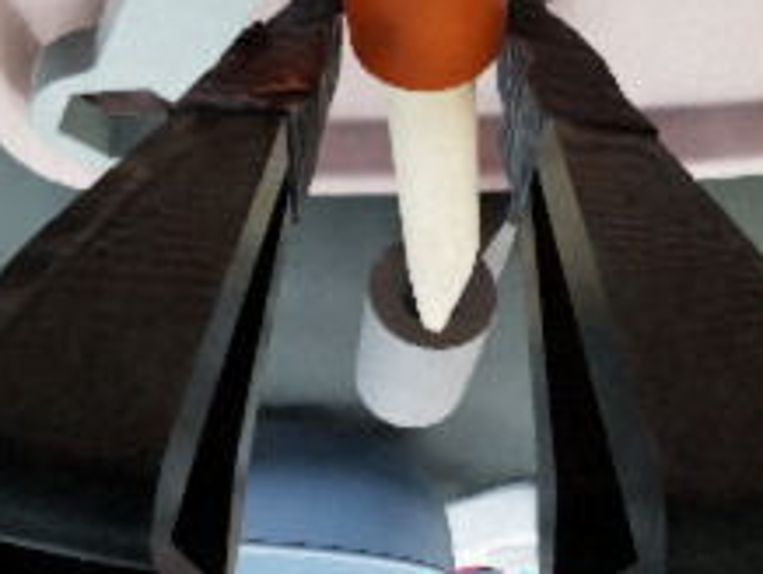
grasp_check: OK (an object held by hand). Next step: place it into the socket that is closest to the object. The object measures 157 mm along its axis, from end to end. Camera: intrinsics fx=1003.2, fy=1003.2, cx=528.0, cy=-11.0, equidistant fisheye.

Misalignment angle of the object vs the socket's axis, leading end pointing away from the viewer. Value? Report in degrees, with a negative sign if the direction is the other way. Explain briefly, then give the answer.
Leading end at (446, 302)
50 mm back along its center line: (435, 156)
If it were straight, that would be at (490, 156)
The difference has a component of 12.5 px toward the viewer
At about 5.55 px/mm, that's 12.5 / 5.55 = 2.3 mm
Its tail end leans asin(2.3 / 50) = 3° that way, so its leading end points away from the viewer
Answer: 3
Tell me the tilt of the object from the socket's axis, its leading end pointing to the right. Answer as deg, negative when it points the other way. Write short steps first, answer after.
Leading end at (446, 302)
50 mm back along its center line: (435, 156)
If it were straight, that would be at (490, 156)
The difference has a component of 52.9 px to the left
At about 6.8 px/mm, that's 52.9 / 6.8 = 7.8 mm
Its tail end leans asin(7.8 / 50) = 9° that way, so its leading end points to the right
Answer: 9
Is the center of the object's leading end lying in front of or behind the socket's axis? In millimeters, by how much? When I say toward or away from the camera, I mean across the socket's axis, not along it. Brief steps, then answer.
Leading end at (446, 302), socket at (433, 290)
Gap along the axis ≈ 3.3 mm
Pushed straight in, it lands at (444, 309)
Its miss has a component of 14.7 px toward the viewer
Scale that way ≈ 4.59 px/mm
Offset = 14.7 / 4.59 = 3.2 mm
Answer: In front, 3.2 mm
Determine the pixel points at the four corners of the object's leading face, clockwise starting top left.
(452, 270), (470, 278), (441, 334), (422, 326)
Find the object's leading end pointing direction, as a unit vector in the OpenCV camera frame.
[-0.04, 0.68, 0.73]
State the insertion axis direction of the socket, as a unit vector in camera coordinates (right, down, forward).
[-0.20, 0.68, 0.71]
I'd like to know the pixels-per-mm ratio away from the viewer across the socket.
4.6
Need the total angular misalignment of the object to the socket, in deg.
9 degrees
